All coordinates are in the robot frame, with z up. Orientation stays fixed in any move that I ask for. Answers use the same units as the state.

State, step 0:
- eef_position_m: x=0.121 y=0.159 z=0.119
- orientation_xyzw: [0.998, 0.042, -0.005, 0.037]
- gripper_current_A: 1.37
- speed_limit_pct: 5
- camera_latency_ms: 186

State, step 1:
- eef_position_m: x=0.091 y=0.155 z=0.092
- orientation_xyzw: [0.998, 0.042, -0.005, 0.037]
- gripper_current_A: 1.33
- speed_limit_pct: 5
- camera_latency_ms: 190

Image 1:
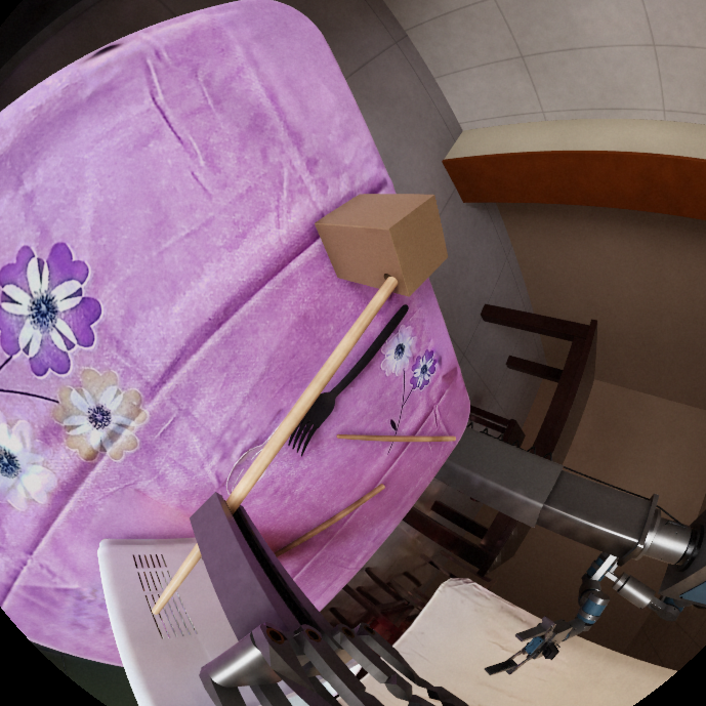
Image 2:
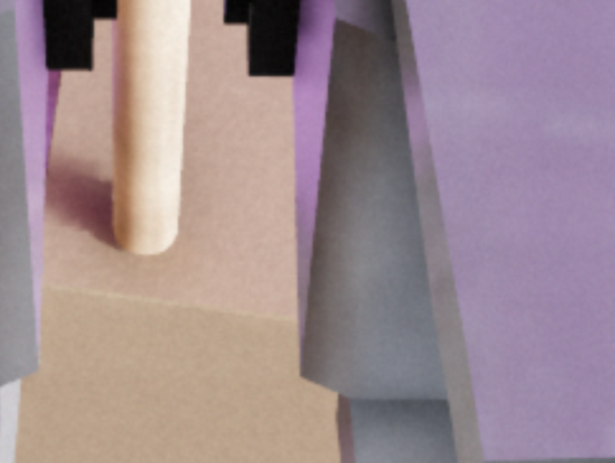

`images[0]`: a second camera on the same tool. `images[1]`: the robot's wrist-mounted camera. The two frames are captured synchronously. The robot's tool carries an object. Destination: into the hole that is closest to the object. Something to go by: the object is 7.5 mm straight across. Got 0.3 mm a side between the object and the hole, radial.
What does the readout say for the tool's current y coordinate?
0.155 m

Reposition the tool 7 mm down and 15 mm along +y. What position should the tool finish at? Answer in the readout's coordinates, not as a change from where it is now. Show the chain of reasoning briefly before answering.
Now at x=0.091 y=0.155 z=0.092
Move by x=0.000 y=0.015 z=-0.007
x: 0.091 + 0.000 = 0.091
y: 0.155 + 0.015 = 0.170
z: 0.092 - 0.007 = 0.085
So: x=0.091 y=0.170 z=0.085
